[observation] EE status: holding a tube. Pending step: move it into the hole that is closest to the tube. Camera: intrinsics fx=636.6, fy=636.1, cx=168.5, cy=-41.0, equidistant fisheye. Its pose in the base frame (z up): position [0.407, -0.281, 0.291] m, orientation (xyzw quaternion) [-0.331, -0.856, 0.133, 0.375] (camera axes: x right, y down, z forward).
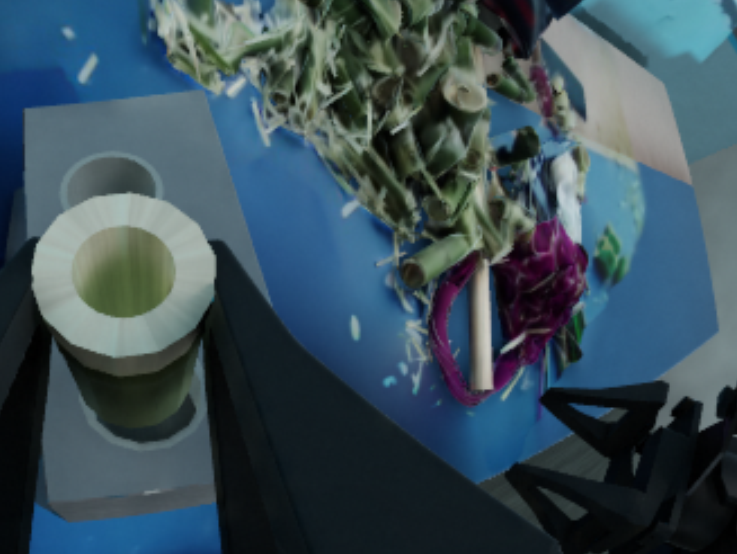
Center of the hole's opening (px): (144, 391)
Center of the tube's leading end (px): (134, 376)
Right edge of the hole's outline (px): (201, 386)
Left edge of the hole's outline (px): (87, 394)
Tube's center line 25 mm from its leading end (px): (130, 346)
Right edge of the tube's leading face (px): (191, 371)
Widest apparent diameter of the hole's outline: 114 px
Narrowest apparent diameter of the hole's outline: 99 px
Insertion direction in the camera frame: [-0.01, 0.84, 0.54]
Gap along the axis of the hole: 34.3 mm
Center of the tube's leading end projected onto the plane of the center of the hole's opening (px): (138, 414)
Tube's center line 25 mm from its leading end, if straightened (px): (130, 336)

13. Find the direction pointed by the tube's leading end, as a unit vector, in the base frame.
[-0.07, 0.59, -0.81]

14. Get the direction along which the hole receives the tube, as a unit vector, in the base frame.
[0.00, 0.63, -0.78]

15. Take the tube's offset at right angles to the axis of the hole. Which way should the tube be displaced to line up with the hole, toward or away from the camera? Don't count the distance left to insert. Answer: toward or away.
away

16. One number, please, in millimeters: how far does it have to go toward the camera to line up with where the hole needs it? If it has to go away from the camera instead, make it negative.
-7.1 mm

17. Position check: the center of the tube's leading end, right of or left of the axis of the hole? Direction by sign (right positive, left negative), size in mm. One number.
-2.3

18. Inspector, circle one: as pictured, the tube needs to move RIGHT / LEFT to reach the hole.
Right

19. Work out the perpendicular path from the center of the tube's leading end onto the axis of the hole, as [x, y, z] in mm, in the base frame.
[-7.1, -1.8, -1.4]

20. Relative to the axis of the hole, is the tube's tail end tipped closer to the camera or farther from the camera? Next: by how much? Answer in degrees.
5.2° closer

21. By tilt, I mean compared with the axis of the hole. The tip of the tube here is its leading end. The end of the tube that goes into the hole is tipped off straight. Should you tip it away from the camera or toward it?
toward
